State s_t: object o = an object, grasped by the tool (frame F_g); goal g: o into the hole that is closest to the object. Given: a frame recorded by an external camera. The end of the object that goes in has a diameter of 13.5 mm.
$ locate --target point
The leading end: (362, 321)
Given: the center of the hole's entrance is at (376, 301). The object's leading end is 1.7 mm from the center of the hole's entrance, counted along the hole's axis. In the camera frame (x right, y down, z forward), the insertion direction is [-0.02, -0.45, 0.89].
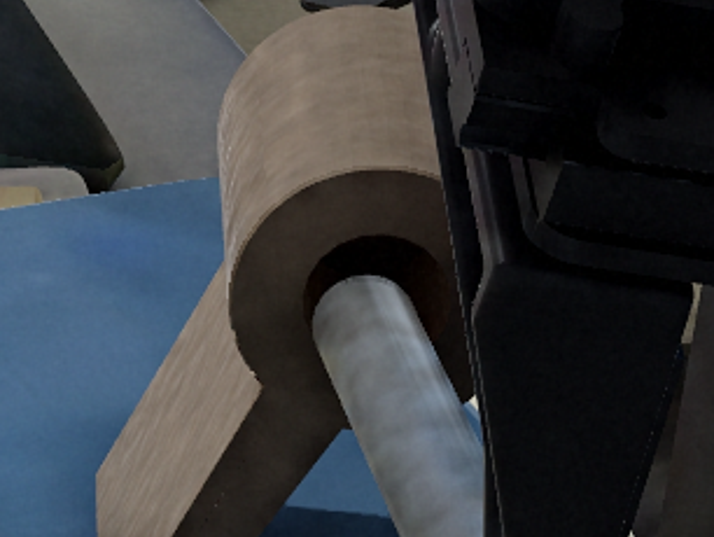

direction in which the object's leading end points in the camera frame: [-0.13, -0.35, 0.93]
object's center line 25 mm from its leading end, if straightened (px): (371, 409)
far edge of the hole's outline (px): (384, 367)
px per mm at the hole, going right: 7.7
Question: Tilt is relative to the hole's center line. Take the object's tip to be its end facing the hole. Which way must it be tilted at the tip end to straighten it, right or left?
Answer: right
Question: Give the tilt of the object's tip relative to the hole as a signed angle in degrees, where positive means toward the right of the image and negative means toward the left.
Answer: -7°
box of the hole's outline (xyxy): [303, 235, 450, 367]
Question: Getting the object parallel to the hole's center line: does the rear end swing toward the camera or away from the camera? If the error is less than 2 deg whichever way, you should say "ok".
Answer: away
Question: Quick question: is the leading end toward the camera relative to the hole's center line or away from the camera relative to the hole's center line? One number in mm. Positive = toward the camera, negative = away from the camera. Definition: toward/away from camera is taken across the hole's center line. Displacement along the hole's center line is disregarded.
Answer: -1.7
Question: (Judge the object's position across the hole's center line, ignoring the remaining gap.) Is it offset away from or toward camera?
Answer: Away
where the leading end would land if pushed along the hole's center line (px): (361, 315)
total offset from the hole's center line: 2.8 mm
